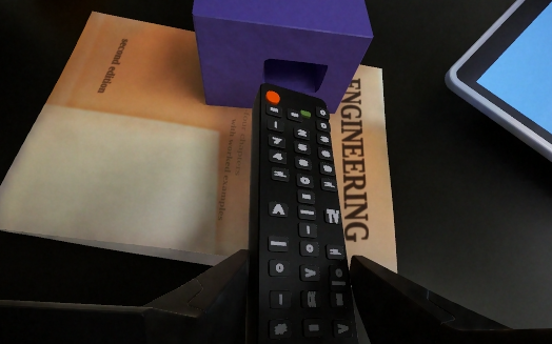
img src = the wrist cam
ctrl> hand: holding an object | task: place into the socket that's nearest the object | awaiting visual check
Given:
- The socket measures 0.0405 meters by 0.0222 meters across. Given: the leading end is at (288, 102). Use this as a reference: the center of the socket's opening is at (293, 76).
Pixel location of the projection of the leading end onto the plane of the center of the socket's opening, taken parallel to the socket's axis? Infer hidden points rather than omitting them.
(285, 59)
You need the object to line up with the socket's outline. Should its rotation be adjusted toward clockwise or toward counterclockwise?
It should be adjusted toward counterclockwise.
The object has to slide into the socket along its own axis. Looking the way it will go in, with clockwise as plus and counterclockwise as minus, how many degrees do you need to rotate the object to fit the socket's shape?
-13°
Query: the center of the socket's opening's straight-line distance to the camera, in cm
18.6 cm
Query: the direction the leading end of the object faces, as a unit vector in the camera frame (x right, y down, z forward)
[-0.02, -0.94, 0.35]
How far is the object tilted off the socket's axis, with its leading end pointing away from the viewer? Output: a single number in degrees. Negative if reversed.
-1
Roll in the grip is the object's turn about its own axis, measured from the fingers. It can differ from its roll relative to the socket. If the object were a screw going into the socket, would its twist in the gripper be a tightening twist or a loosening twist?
It would be a tightening twist of 20 degrees.
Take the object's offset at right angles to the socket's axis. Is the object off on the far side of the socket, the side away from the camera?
No
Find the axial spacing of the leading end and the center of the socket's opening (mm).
34 mm
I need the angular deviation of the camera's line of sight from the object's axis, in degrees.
46°
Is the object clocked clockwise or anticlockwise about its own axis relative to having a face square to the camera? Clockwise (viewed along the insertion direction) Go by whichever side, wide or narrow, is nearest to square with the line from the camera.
Clockwise
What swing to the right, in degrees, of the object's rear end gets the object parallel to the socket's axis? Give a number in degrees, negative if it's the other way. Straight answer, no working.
1
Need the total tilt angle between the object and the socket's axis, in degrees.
1°
